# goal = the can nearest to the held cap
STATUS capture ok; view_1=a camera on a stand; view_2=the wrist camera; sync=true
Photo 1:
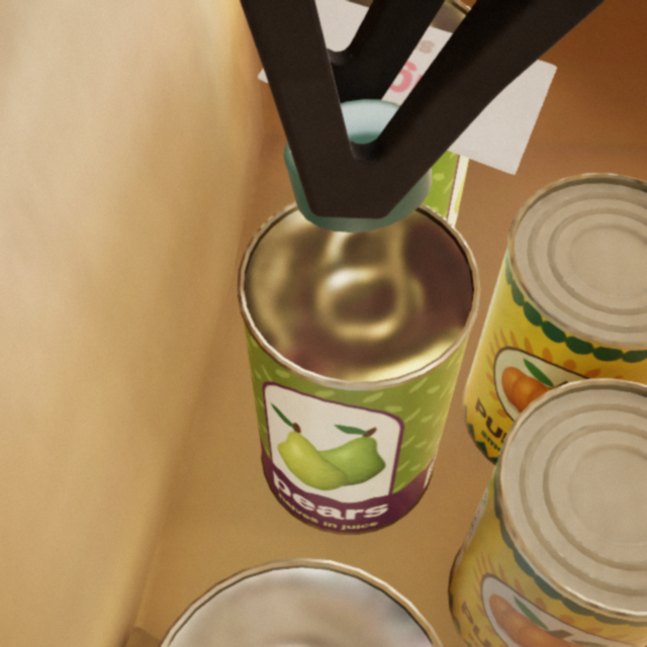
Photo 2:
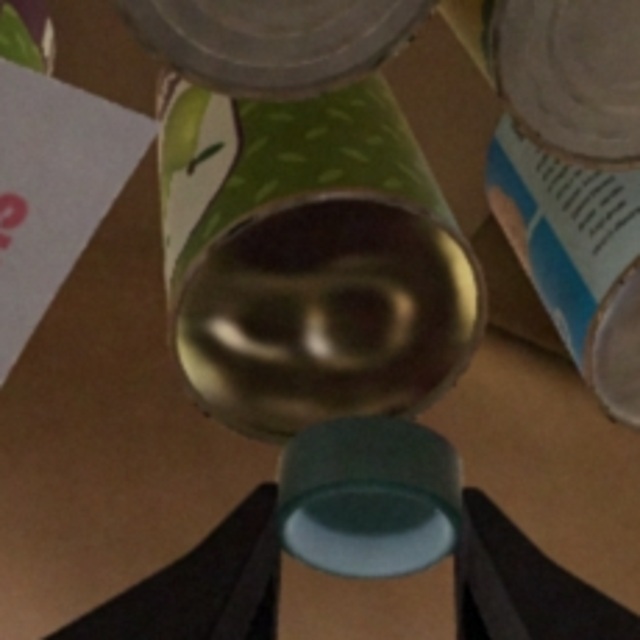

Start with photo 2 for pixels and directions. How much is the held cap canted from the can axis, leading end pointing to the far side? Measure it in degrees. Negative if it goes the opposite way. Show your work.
Leading end at (370, 470)
10 mm back along its center line: (369, 527)
If it were straight, that would be at (383, 519)
The difference has a component of 5.2 px to the far side
At about 4.4 px/mm, that's 5.2 / 4.4 = 1.2 mm
Its rear end leans asin(1.2 / 10) = 7° that way, so its leading end points to the near side
So: -7
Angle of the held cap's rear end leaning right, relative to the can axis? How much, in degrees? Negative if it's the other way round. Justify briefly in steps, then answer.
Leading end at (370, 470)
10 mm back along its center line: (369, 527)
If it were straight, that would be at (383, 519)
The difference has a component of 16.3 px left
At about 6.89 px/mm, that's 16.3 / 6.89 = 2.4 mm
Its rear end leans asin(2.4 / 10) = 14° that way, so its leading end points right
So: -14
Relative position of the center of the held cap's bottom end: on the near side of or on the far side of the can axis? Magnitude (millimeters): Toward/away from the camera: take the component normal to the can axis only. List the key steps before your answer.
Photo 2: leading end at (370, 470), can at (329, 327)
Photo 1: leading end at (363, 185), can at (358, 283)
Let g be the gap along the axis, d the offset away from photo 2's camera, and s the offset to the right in photo 2
s ≈ 0.2 mm
In photo 2 it looks 22.6 mm out along the axis: 0.63 g + 0.78 d = 22.6
In photo 1 it looks 19.8 mm out along the axis: 0.57 g - 0.33 d - 0.75 s = 19.8
Solving: g = 35.3 mm, d = 0.5 mm
So: 0.5 mm to the far side
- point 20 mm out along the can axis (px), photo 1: (361, 231)
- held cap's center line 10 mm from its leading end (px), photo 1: (354, 145)
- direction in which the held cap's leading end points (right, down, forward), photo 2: [0.00, -0.72, 0.69]
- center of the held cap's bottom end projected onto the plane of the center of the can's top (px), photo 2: (331, 328)
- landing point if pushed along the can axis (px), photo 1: (357, 285)
